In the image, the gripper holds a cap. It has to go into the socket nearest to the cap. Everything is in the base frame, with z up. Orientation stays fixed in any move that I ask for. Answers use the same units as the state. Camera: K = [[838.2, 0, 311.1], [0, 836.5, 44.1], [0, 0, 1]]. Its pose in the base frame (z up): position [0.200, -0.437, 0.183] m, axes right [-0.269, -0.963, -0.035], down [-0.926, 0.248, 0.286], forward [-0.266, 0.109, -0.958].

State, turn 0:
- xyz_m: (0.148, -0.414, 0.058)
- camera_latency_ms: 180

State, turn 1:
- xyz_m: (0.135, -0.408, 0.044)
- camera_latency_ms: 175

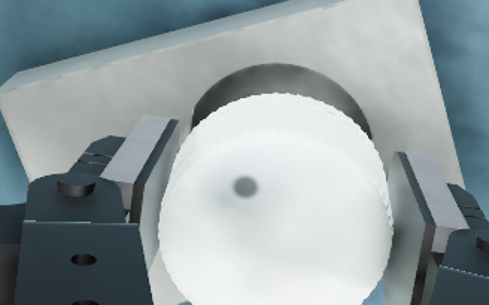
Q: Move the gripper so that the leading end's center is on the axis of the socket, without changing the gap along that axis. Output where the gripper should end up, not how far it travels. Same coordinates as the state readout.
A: (0.133, -0.406, 0.044)
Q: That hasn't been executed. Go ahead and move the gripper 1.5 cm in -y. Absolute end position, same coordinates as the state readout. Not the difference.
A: (0.135, -0.423, 0.044)
